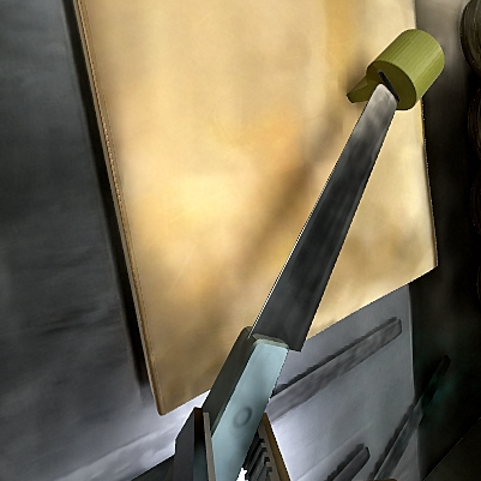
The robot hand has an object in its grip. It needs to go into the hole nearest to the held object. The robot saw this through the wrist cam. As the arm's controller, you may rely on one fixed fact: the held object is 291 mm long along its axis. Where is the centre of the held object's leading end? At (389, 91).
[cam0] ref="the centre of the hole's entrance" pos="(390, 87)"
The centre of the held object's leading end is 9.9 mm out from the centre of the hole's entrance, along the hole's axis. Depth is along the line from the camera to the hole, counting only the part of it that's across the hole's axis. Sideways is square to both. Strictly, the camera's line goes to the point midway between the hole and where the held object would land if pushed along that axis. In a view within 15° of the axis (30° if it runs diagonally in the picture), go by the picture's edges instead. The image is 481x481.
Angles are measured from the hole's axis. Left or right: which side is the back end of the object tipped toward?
Right
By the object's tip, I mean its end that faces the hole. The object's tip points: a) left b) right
a
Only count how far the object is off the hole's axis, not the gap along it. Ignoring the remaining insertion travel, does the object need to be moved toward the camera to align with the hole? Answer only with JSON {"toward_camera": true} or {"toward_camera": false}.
{"toward_camera": false}
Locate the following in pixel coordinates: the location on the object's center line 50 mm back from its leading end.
(364, 145)
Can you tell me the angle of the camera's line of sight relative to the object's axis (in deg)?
51.5 degrees
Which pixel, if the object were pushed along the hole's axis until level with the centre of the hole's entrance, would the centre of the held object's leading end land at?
(396, 83)
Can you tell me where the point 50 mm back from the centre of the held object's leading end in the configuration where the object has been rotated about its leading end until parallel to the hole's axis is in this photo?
(349, 136)
